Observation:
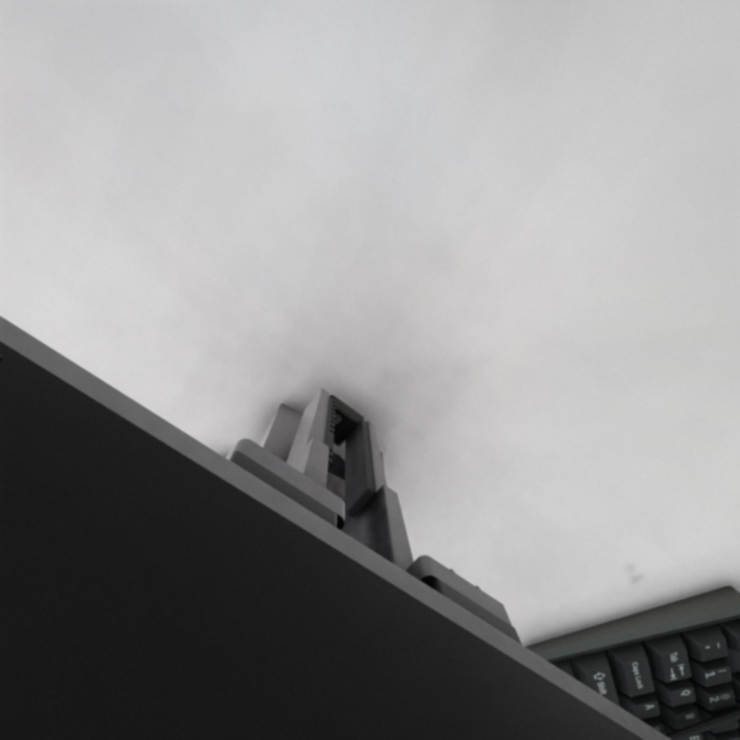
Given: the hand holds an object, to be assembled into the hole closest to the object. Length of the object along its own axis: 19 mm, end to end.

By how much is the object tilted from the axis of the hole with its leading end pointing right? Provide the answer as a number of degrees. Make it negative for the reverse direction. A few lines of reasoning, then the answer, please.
Leading end at (322, 437)
10 mm back along its center line: (336, 421)
If it were straight, that would be at (333, 418)
The difference has a component of 3.9 px right
At about 2.34 px/mm, that's 3.9 / 2.34 = 1.7 mm
Its tail end leans asin(1.7 / 10) = 10° that way, so its leading end points left
So: -10
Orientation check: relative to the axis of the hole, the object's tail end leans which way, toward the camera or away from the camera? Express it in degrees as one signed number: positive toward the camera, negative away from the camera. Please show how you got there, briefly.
Leading end at (322, 437)
10 mm back along its center line: (336, 421)
If it were straight, that would be at (333, 418)
The difference has a component of 0.3 px toward the camera
At about 0.92 px/mm, that's 0.3 / 0.92 = 0.3 mm
Its tail end leans asin(0.3 / 10) = 2° that way, so its leading end points away from the camera
So: 2
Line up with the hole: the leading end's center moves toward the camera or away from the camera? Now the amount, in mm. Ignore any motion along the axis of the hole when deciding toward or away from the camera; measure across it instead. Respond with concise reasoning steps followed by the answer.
Leading end at (322, 437), hole at (331, 462)
Gap along the axis ≈ 3.3 mm
Pushed straight in, it lands at (318, 443)
Its miss has a component of 9.5 px away from the camera
Scale that way ≈ 1.09 px/mm
Offset = 9.5 / 1.09 = 8.7 mm
So: 8.7 mm toward
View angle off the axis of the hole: 63°
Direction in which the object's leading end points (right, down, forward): [-0.63, 0.73, 0.28]
